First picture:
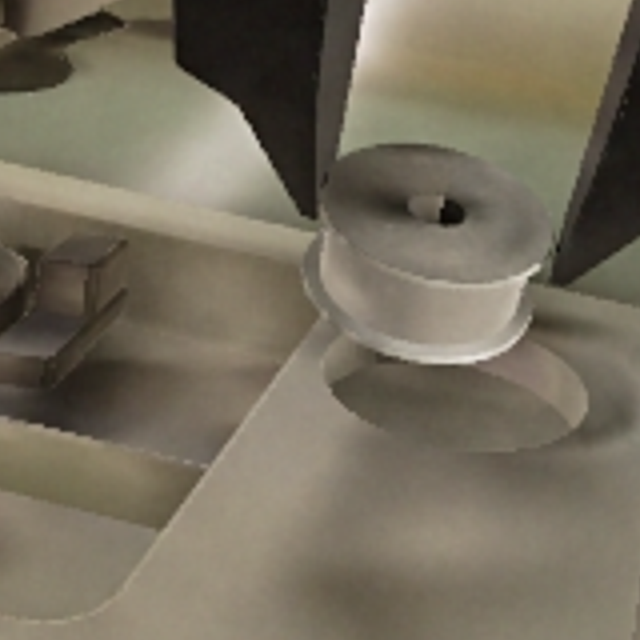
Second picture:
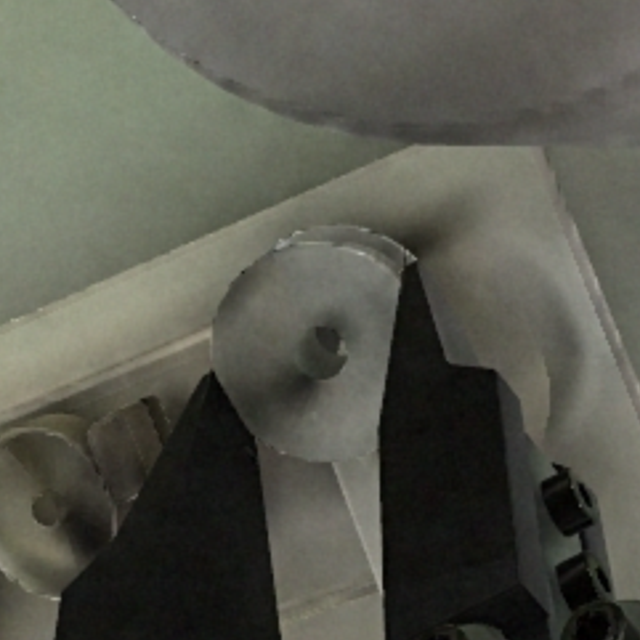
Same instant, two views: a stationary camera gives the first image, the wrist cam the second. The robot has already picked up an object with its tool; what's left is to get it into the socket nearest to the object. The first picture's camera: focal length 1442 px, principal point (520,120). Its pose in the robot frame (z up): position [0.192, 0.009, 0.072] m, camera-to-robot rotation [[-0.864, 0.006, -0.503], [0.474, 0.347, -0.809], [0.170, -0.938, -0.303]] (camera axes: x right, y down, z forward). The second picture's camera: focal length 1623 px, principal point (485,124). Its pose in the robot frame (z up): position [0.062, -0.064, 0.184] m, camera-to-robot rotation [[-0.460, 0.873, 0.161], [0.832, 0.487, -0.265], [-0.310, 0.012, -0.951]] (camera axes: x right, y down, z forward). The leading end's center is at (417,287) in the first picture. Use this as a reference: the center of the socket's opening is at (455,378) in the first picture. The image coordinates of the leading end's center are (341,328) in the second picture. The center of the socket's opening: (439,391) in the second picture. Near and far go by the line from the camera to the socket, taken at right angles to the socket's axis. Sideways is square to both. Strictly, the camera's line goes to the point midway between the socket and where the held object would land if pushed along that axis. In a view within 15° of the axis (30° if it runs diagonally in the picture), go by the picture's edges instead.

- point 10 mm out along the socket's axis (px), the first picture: (471,290)
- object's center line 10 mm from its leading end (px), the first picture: (436,213)
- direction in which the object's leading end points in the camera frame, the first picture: [-0.24, 0.84, 0.48]
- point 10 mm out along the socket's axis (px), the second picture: (409,405)
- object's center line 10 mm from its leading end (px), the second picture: (321,352)
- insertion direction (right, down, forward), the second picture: [0.31, -0.01, 0.95]
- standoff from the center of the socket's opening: 4 mm
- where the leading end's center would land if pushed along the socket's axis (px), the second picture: (353,324)
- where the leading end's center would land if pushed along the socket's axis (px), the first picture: (412,318)
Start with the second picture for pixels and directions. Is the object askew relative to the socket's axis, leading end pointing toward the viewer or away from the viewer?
away
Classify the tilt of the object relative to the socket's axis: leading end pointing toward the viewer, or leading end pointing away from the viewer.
away
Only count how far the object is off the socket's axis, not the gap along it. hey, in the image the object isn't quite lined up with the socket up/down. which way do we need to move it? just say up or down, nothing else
down
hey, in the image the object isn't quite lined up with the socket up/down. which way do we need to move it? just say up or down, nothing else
down
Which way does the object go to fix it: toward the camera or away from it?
Toward the camera, 7 mm.
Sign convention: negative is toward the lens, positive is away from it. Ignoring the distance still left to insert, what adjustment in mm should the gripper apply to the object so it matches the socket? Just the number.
-7
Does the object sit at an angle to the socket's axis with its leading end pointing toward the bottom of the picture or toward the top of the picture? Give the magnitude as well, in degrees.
up, 11°
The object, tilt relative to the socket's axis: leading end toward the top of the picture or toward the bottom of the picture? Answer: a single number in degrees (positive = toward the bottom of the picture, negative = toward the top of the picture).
-11
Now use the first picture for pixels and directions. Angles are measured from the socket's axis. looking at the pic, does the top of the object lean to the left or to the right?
right
